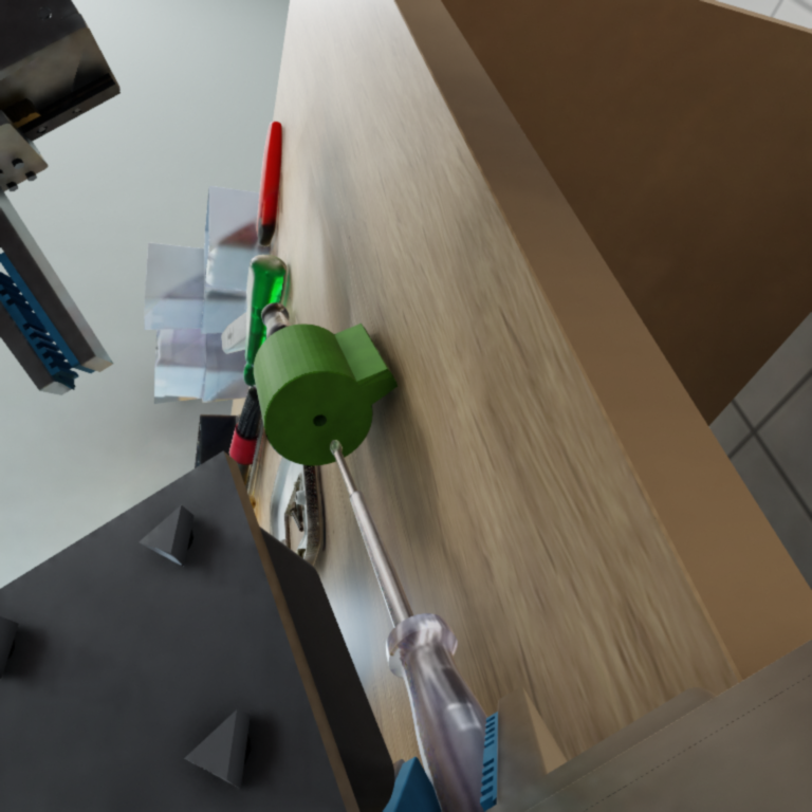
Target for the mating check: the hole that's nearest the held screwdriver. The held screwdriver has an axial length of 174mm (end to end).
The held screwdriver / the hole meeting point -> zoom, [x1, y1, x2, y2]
[270, 390, 380, 500]
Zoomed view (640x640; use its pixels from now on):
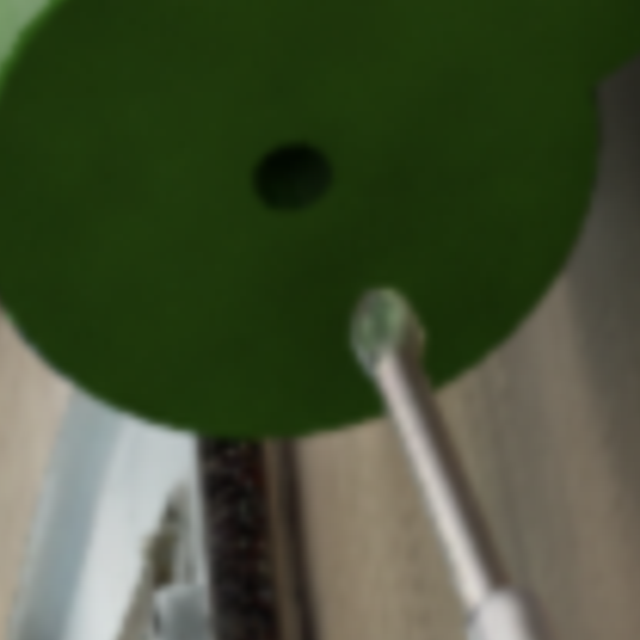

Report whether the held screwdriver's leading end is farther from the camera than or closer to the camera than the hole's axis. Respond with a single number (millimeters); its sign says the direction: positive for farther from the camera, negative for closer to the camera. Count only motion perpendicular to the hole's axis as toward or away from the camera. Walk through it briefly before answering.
Leading end at [378, 309], hole at [292, 178]
Gap along the axis ≈ 11.9 mm
Pushed straight in, it lands at [343, 213]
Its miss has a component of 50.1 px farther from the camera
Scale that way ≈ 13.23 px/mm
Offset = 50.1 / 13.23 = 3.8 mm
Final answer: 3.8

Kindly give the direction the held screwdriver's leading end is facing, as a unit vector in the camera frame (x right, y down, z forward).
[-0.29, -0.48, 0.83]

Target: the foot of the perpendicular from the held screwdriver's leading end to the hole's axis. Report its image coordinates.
[325, 273]

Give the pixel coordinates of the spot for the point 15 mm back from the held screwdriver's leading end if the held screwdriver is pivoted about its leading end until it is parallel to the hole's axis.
[426, 442]
